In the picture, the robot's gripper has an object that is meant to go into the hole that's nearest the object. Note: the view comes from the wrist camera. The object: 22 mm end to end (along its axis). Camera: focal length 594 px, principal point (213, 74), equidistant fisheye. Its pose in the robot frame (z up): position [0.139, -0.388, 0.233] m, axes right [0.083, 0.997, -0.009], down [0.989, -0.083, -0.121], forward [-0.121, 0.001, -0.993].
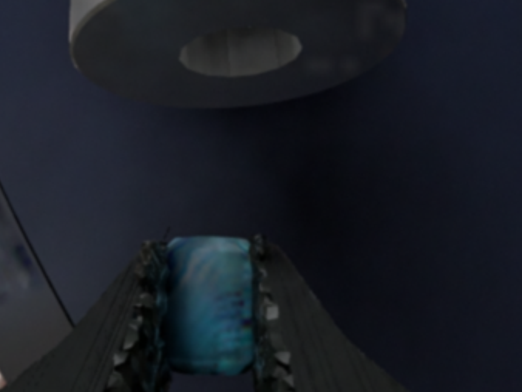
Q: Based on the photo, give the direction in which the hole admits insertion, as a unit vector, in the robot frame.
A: [-0.97, 0.00, -0.26]

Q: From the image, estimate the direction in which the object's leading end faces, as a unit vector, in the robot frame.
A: [-0.96, 0.09, -0.25]

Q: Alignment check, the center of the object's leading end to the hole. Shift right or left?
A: right

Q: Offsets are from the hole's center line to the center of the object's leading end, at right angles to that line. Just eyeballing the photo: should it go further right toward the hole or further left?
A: It should go further right.

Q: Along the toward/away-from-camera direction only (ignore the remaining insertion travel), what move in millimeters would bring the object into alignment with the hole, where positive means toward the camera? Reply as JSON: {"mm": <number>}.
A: {"mm": 7.2}

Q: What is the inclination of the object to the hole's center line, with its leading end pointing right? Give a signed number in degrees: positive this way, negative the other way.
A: 5

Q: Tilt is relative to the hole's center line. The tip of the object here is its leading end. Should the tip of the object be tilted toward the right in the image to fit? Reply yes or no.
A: no
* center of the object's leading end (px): (211, 240)
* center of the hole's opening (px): (240, 53)
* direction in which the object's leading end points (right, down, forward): [0.01, -0.93, 0.37]
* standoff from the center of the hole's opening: 30.0 mm
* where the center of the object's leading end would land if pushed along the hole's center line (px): (198, 73)
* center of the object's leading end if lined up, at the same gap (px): (258, 231)
